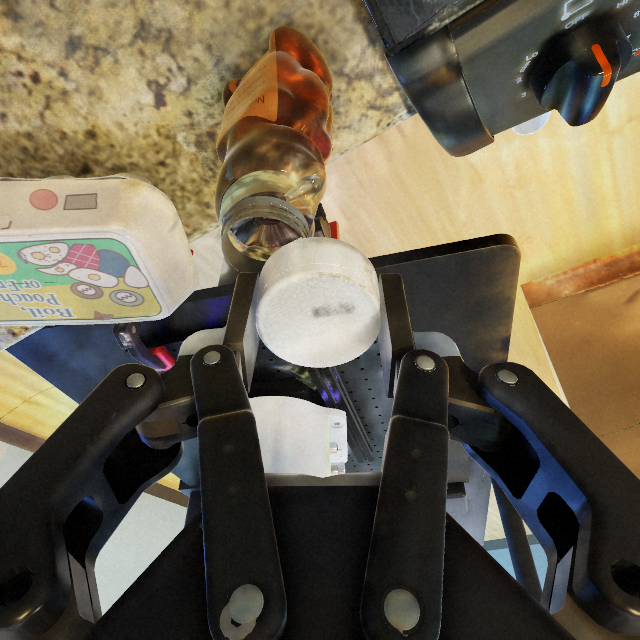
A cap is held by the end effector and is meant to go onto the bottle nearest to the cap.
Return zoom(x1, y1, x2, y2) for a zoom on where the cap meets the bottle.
zoom(140, 100, 490, 450)
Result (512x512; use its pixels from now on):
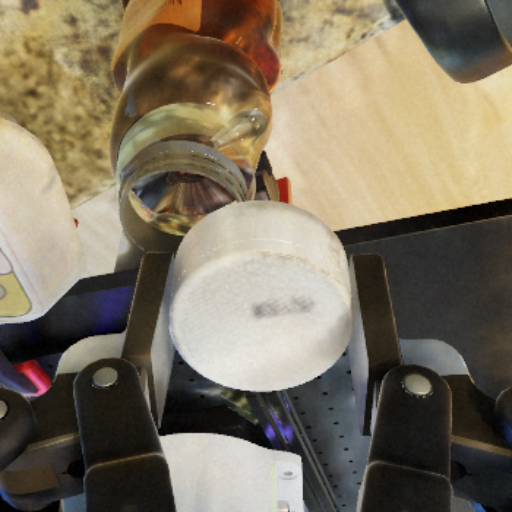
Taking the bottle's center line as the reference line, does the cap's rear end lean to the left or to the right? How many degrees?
Left, 1°
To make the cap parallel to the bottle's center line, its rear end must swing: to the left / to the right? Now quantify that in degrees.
Right, 1°
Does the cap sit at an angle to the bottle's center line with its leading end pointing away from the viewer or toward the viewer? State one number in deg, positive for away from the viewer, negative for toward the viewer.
10
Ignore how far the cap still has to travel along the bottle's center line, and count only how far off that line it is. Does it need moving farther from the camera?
Yes.
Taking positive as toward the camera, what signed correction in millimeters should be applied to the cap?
-5.9 mm
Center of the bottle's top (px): (182,219)
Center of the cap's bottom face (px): (260,276)
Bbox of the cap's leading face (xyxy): [173, 199, 347, 341]
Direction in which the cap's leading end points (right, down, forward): [-0.01, -0.64, 0.77]
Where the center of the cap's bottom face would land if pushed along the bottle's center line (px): (260,207)
